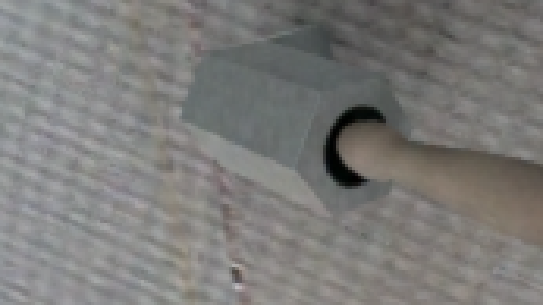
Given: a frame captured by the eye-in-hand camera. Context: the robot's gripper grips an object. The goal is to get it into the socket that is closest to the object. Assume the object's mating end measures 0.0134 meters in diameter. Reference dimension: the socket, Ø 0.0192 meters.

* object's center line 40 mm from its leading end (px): (470, 181)

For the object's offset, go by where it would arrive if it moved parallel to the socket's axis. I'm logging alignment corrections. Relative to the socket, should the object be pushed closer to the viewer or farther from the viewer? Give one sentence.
It should be pushed farther from the viewer.

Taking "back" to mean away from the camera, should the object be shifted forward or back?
back

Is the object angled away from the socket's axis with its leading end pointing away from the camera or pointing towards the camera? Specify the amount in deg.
towards, 1°

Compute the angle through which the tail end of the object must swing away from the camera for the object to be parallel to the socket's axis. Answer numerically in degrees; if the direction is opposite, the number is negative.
-1
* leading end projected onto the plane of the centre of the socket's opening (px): (342, 139)

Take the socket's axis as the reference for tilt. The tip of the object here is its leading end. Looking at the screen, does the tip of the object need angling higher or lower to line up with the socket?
Higher
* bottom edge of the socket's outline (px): (343, 183)
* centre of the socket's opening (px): (358, 146)
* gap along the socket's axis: 1 mm
